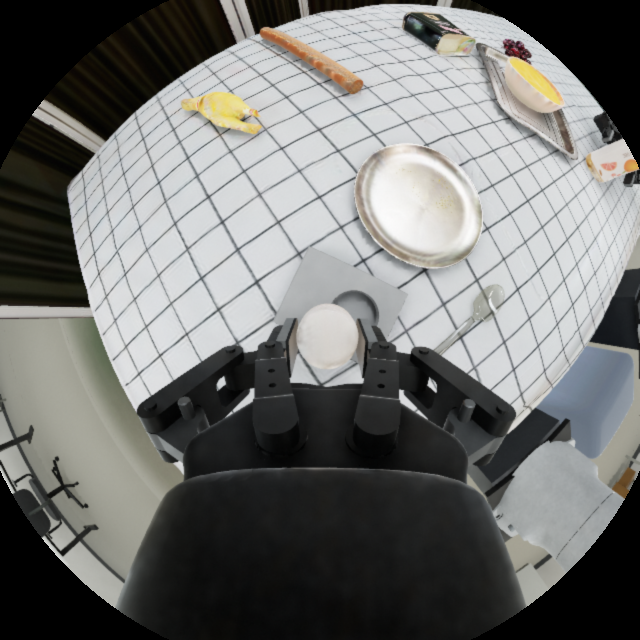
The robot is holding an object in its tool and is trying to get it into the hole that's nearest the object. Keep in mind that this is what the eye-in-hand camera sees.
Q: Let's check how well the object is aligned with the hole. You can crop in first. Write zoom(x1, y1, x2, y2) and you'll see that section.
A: zoom(210, 250, 390, 430)
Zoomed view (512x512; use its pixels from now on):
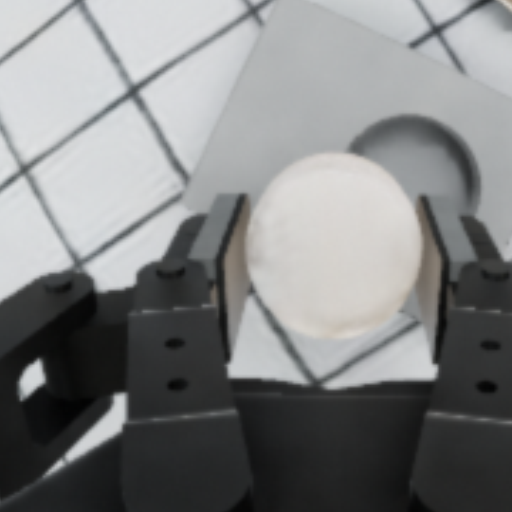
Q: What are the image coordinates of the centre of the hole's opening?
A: x=408, y=190
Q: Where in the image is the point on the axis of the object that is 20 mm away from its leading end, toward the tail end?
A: x=333, y=256
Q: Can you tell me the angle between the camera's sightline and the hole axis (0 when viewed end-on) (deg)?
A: 5°
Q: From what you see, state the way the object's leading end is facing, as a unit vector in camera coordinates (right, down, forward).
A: [0.03, -0.17, 0.98]
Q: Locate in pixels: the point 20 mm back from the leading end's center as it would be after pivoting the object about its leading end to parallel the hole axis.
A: x=331, y=245
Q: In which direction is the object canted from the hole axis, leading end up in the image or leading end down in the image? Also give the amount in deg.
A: Up, 7°
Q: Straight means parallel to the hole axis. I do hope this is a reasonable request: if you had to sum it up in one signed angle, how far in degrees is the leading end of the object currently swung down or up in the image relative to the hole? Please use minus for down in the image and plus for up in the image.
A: +7°
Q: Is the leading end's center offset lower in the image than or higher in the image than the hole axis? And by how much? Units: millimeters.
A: Lower, 9.2 mm
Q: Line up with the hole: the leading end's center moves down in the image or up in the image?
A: Up
